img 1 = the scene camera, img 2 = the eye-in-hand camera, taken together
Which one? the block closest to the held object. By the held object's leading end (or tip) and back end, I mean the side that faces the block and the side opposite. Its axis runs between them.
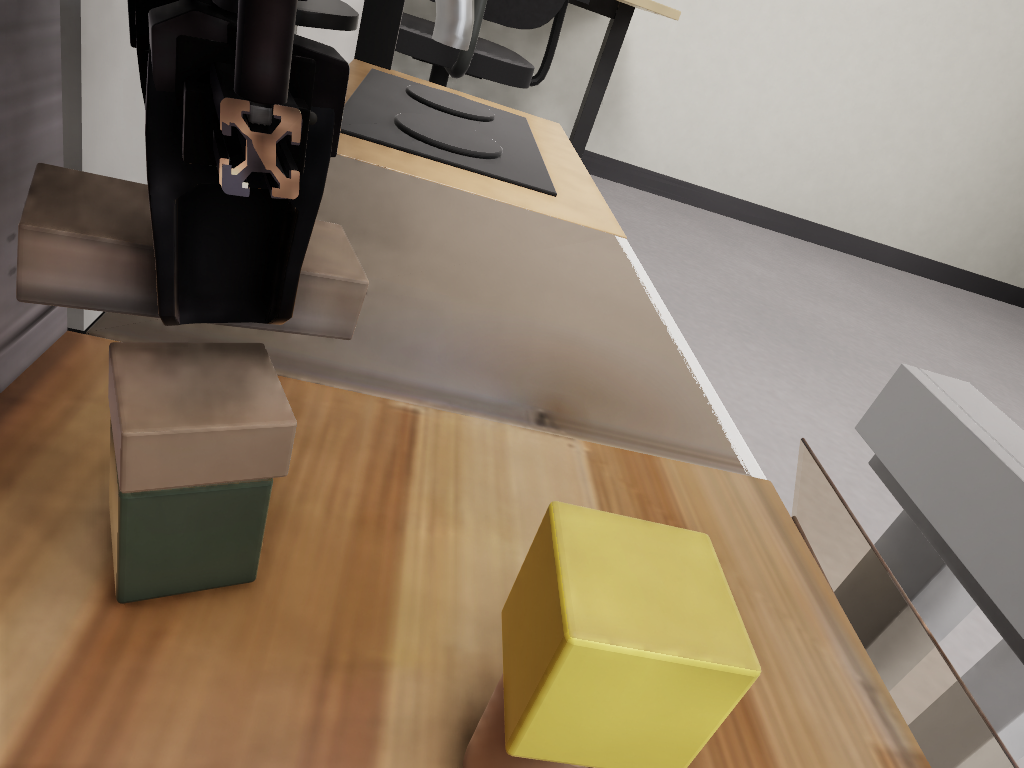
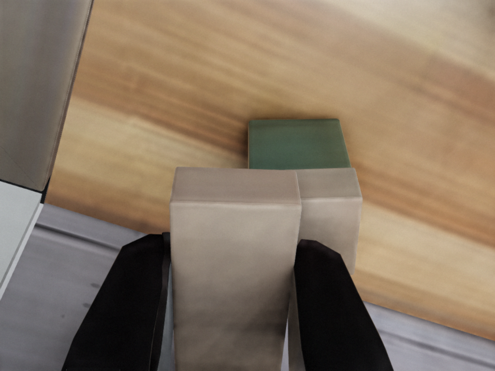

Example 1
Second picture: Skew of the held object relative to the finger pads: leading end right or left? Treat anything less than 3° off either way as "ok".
ok
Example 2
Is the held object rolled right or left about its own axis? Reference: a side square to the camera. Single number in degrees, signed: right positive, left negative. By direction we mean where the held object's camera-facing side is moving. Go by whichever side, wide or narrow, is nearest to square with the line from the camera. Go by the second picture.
1
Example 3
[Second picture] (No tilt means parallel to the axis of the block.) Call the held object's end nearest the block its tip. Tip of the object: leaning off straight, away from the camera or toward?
Away
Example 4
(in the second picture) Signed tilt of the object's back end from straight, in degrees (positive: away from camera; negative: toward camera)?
-4°
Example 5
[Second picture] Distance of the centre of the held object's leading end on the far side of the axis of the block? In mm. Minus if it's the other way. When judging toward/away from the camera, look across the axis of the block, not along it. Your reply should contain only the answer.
-2.1
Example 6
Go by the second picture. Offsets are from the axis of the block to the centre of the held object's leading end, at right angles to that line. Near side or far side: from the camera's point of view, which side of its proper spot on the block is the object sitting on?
Near side
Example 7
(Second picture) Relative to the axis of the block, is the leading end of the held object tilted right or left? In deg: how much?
1° left
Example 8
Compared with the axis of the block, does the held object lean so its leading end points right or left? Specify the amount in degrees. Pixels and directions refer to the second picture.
1° left
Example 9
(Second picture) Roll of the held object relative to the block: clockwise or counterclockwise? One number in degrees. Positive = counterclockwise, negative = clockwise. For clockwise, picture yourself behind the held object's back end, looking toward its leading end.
-5
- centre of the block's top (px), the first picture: [202, 381]
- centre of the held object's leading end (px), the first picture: [199, 289]
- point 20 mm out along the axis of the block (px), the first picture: [211, 289]
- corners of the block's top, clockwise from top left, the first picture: [107, 339], [265, 340], [300, 423], [119, 434]
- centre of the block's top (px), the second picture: [306, 240]
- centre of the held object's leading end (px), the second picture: [231, 262]
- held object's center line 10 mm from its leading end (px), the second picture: [231, 289]
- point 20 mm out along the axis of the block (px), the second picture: [312, 296]
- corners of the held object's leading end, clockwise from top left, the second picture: [174, 165], [296, 169], [276, 339], [179, 337]
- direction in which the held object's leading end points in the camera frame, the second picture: [-0.02, -0.56, 0.83]
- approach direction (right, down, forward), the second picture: [0.00, -0.62, 0.79]
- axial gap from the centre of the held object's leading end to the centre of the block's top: 9.1 mm
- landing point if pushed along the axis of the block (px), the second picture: [232, 238]
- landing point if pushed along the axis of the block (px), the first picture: [195, 326]
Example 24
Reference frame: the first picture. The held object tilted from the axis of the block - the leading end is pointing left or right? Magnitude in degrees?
4° left
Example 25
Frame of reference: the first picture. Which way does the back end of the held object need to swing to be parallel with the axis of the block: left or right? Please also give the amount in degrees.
4° left
